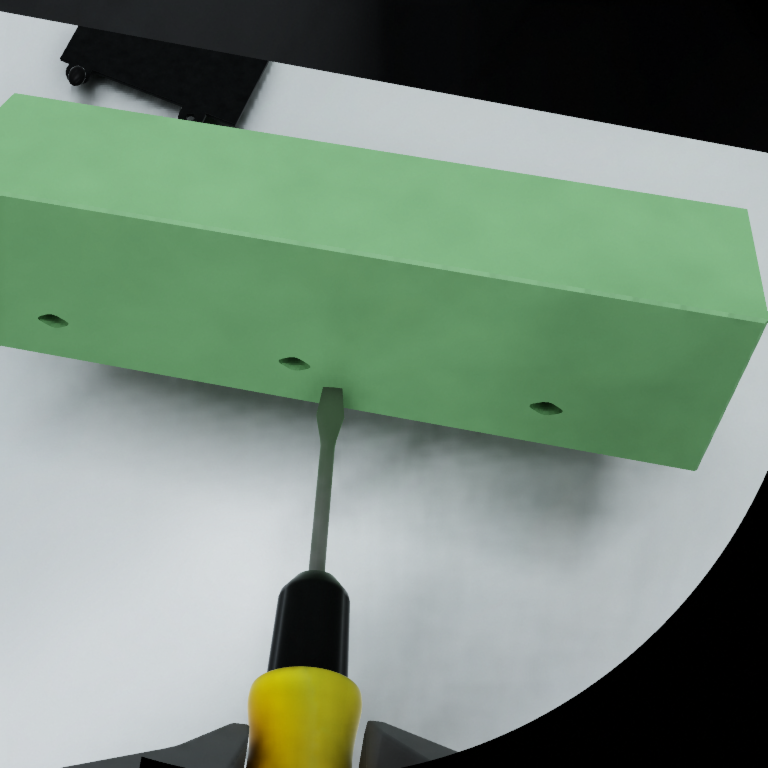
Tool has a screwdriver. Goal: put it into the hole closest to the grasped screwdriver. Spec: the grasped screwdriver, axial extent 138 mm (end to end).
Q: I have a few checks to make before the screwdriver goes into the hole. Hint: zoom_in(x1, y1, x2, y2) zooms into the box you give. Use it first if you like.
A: zoom_in(240, 300, 450, 510)
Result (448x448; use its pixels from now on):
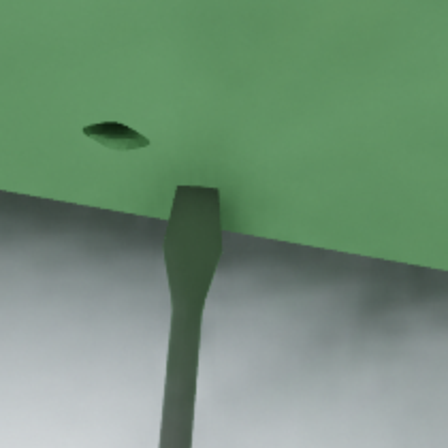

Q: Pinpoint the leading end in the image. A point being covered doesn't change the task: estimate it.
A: [197, 187]

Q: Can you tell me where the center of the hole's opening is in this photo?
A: [116, 136]

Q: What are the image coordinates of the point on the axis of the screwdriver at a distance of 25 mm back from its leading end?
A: [179, 392]

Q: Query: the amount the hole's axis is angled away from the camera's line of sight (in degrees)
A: 45°

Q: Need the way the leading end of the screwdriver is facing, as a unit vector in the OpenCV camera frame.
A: [0.02, -0.71, 0.71]

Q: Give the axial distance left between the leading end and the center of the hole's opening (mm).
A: 2 mm

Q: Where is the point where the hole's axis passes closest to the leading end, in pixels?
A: [111, 149]

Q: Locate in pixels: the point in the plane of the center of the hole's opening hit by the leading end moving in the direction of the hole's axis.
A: [201, 174]

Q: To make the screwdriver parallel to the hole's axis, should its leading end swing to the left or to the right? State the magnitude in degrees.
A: Right, 9°

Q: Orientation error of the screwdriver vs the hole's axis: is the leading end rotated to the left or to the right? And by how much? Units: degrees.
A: Left, 9°

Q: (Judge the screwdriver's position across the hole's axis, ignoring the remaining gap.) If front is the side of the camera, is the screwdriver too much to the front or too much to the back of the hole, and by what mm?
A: Too much to the back, 1 mm.

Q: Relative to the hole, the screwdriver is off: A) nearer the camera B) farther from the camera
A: B

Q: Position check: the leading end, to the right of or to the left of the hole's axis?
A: Right

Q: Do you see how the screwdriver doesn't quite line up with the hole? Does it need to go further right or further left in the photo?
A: It needs to go further left.
